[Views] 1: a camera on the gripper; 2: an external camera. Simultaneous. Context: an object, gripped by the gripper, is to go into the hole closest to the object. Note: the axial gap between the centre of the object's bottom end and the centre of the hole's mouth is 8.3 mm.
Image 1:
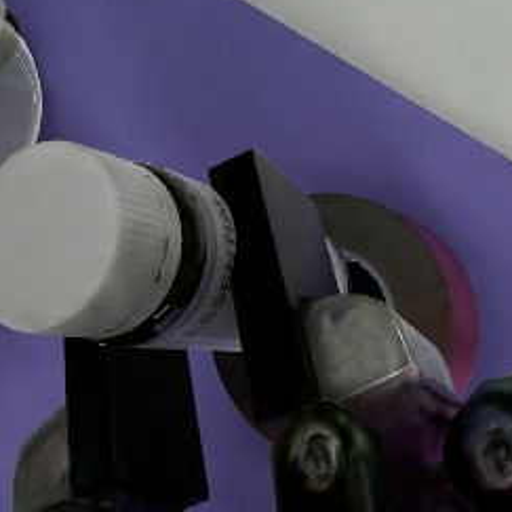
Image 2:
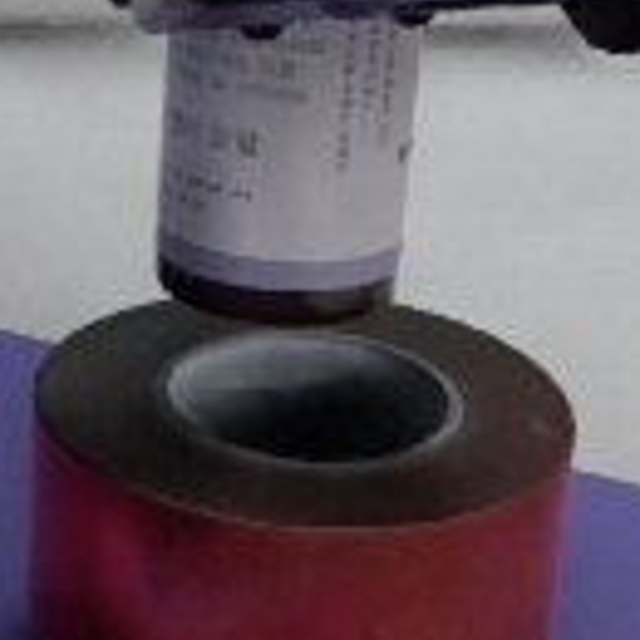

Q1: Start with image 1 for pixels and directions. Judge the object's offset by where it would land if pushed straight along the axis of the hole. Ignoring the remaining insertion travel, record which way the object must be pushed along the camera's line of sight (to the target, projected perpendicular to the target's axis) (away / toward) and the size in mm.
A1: Toward, 2.7 mm

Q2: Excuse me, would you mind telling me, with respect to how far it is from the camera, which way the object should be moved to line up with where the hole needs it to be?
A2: Nearer the camera

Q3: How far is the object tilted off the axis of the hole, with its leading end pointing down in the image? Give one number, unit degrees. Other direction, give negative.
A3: 3

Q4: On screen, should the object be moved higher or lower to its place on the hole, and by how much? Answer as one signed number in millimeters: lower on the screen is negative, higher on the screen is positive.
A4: -6.5 mm

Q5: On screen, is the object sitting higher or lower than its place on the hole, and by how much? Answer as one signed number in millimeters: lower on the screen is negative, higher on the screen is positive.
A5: +6.5 mm
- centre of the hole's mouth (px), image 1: [324, 323]
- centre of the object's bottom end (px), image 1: [295, 288]
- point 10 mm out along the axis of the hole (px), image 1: [305, 324]
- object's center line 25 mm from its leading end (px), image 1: [239, 276]
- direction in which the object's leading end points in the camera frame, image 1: [0.40, 0.27, 0.88]
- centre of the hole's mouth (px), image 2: [312, 394]
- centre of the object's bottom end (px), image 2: [274, 289]
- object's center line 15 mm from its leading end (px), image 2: [286, 138]
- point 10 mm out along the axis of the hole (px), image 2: [319, 298]
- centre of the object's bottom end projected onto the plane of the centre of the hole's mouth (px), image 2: [269, 366]
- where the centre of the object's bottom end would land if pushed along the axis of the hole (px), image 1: [311, 289]
